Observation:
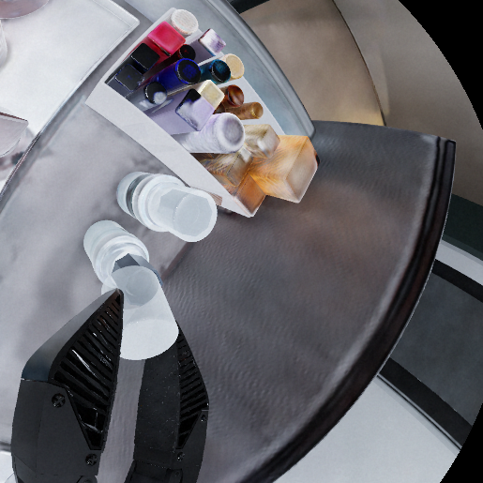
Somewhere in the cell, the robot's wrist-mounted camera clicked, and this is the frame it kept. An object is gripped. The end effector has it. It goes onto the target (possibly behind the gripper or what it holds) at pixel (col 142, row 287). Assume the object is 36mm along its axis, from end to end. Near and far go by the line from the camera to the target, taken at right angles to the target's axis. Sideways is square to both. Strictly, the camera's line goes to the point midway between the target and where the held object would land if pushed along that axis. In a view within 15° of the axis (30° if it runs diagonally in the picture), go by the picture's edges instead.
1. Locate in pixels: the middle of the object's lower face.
(130,289)
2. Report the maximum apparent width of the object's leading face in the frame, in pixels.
58
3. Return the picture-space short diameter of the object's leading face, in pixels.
42
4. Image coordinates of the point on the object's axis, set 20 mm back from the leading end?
(138,316)
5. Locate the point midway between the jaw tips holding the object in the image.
(141,302)
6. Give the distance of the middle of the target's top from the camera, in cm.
15.6 cm
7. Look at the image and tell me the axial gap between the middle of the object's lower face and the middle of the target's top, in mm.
10
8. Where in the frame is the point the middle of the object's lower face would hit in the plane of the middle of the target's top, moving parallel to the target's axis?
(125,281)
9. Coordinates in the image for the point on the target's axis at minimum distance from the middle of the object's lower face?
(149,295)
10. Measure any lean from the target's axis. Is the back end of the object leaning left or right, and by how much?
Left, 14°
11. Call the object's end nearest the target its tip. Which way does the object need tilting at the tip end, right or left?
Left
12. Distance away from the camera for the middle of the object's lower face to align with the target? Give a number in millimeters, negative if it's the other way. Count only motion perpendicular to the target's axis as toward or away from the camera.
11
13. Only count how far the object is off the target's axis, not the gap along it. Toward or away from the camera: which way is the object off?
Toward the camera
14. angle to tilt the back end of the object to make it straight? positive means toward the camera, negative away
+7°
